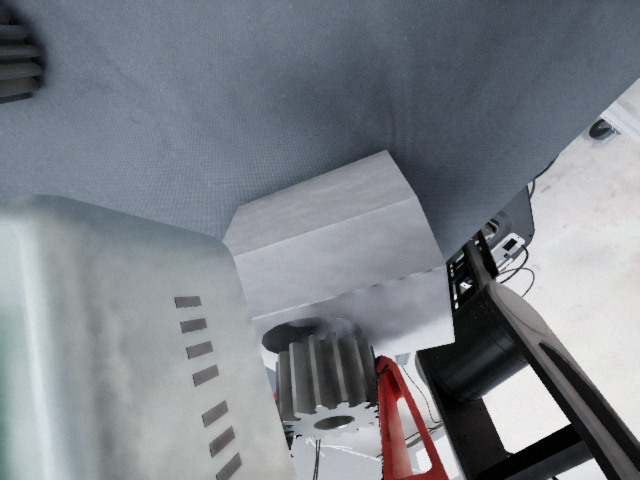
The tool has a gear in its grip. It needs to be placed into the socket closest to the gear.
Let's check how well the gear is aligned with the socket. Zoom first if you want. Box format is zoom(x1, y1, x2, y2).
zoom(240, 250, 470, 480)
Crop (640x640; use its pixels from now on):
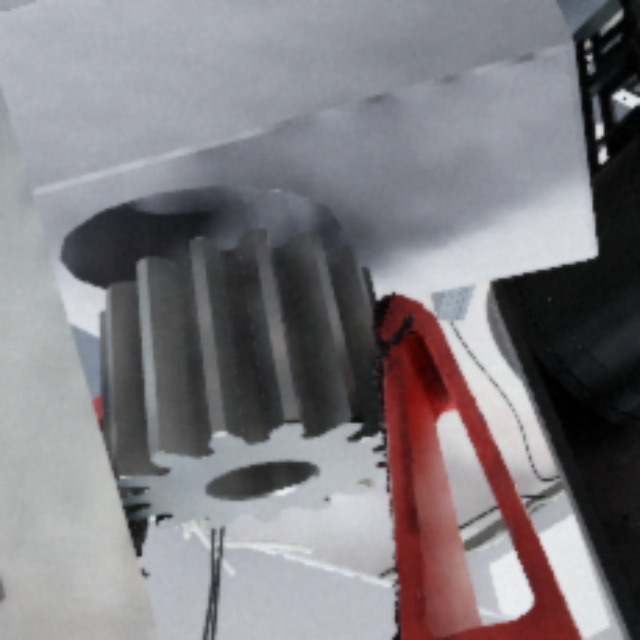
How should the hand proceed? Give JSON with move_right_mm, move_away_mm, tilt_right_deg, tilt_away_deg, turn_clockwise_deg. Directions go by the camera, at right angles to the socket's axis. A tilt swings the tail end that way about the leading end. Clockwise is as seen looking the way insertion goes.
{"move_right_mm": -4.5, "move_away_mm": -6.3, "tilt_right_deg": -3, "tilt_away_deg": 7, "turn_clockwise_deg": 0}
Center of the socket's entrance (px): [202, 248]
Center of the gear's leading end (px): [235, 298]
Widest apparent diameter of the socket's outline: 279 px
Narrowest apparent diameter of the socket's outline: 108 px
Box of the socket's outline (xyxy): [61, 185, 340, 297]
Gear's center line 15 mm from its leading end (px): [250, 399]
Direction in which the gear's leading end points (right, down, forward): [-0.13, -0.69, 0.71]
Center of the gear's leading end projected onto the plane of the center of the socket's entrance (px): [231, 260]
